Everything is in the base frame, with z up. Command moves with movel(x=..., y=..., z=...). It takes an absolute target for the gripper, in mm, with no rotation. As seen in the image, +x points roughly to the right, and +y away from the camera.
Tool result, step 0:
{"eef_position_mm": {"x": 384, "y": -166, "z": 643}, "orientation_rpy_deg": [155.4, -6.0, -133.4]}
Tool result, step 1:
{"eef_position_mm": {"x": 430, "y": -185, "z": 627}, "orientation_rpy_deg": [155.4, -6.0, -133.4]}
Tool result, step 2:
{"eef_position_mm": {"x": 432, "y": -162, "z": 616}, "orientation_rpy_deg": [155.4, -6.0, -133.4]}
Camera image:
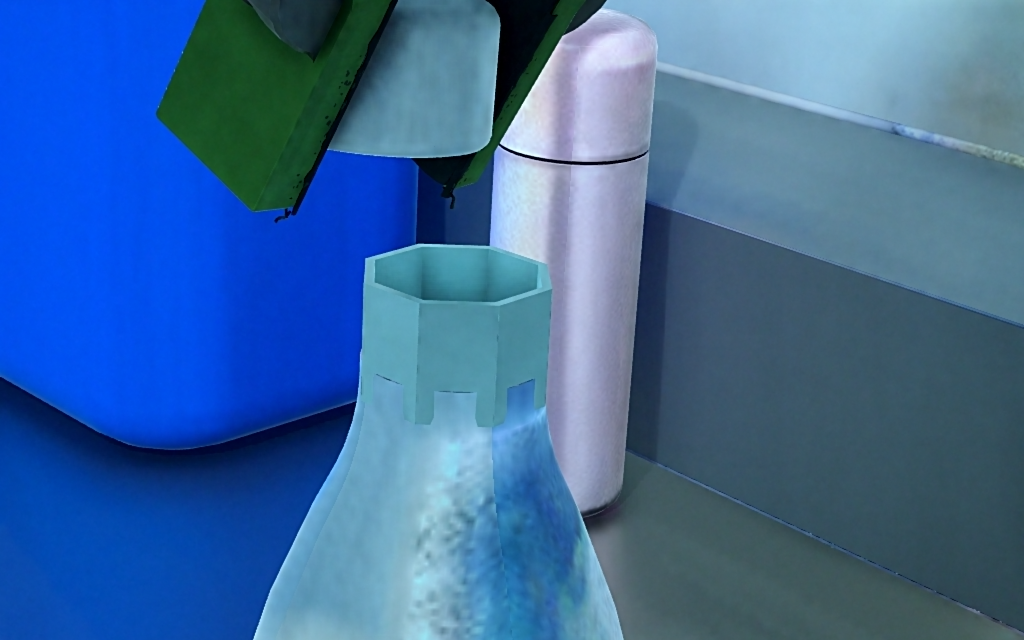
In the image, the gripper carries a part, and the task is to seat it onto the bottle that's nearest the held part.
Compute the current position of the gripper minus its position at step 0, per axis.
{"x": 48, "y": 4, "z": -27}
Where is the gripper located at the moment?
{"x": 432, "y": -162, "z": 616}
